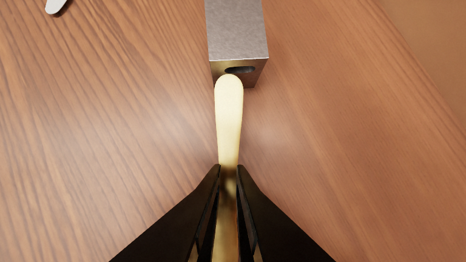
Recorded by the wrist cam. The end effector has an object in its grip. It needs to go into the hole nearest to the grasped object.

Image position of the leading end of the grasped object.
[229, 74]

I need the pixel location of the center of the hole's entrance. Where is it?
[240, 69]

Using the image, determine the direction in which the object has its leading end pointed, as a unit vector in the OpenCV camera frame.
[0.00, -0.99, 0.12]

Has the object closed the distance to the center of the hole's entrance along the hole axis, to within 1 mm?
yes

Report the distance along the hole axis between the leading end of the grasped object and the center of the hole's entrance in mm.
0.2 mm

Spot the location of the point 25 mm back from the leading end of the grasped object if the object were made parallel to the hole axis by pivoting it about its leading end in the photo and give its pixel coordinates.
[232, 105]

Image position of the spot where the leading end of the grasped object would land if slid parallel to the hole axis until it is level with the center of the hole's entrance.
[229, 74]

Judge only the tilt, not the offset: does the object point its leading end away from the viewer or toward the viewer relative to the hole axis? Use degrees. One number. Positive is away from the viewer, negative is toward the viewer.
1

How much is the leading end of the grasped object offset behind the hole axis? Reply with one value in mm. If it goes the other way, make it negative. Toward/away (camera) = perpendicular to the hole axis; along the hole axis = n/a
4.7

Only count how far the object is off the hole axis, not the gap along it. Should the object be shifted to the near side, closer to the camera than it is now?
Yes

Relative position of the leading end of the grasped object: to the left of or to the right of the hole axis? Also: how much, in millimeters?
left, 8.8 mm

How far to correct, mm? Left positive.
-8.8 mm

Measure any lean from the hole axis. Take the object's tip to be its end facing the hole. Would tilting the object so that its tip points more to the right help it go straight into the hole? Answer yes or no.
no

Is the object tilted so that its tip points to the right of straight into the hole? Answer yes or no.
yes
